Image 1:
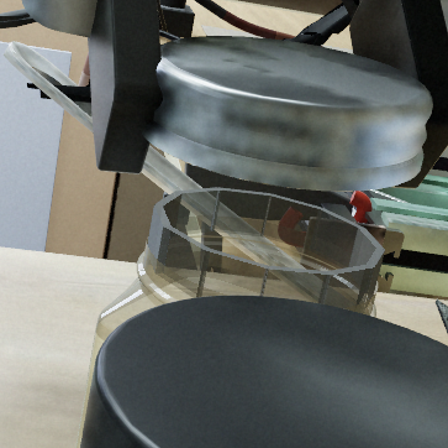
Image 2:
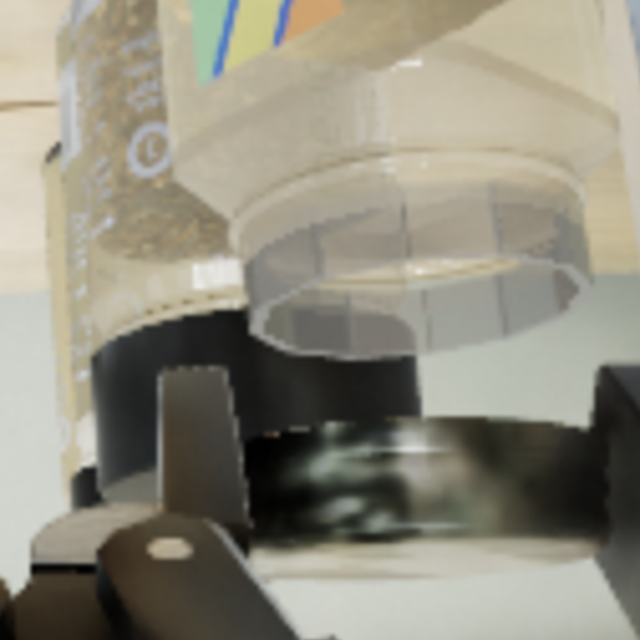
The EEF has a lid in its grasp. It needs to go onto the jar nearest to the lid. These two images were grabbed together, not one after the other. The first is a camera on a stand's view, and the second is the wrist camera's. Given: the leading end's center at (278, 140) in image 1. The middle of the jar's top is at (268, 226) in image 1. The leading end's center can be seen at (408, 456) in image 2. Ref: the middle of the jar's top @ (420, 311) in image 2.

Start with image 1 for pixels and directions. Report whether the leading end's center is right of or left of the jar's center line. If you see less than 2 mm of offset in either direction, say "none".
none

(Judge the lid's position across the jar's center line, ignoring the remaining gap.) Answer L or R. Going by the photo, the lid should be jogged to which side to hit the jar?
R

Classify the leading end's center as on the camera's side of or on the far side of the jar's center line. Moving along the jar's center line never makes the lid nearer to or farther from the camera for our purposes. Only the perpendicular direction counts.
Camera's side

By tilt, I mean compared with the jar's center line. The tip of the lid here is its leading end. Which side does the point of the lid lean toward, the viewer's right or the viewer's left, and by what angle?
The viewer's right, 2°

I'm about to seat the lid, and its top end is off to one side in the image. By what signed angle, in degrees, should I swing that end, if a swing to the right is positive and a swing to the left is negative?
2°

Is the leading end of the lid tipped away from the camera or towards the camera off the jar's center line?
Away
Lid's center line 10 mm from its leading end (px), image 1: (288, 78)
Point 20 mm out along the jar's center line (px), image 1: (293, 108)
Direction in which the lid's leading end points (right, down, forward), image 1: [-0.12, 0.92, 0.38]
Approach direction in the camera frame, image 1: [-0.17, 0.93, 0.34]
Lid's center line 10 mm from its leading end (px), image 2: (412, 547)
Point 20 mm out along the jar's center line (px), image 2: (441, 490)
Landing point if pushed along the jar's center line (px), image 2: (393, 321)
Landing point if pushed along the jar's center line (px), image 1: (259, 232)
